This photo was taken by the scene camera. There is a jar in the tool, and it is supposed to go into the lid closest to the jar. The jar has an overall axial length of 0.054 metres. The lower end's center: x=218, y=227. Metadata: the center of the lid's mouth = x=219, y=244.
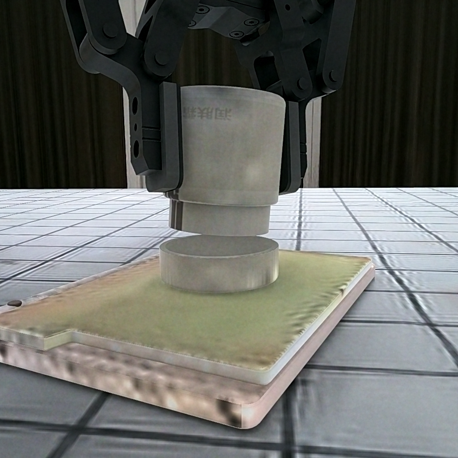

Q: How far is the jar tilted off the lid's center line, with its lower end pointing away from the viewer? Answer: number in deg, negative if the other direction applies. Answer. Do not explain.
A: -2
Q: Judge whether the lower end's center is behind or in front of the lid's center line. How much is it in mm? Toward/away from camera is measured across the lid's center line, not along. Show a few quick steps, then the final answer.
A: Lower end at x=218, y=227, lid at x=219, y=244
Gap along the axis ≈ 4.6 mm
Pushed straight in, it lands at x=218, y=238
Its miss has a component of 5.5 px away from the viewer
Scale that way ≈ 0.48 px/mm
Offset = 5.5 / 0.48 = 11.5 mm
So: 11.5 mm behind
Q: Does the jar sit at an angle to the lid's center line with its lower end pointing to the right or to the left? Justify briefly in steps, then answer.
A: Lower end at x=218, y=227
50 mm back along its center line: x=226, y=105
If it were straight, that would be at x=216, y=104
The difference has a component of 9.7 px to the right
At about 2.49 px/mm, that's 9.7 / 2.49 = 3.9 mm
Its top leans asin(3.9 / 50) = 4° that way, so its lower end points to the left
So: left
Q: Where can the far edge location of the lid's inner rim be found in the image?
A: x=218, y=234
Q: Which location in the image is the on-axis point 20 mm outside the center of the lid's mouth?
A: x=218, y=193
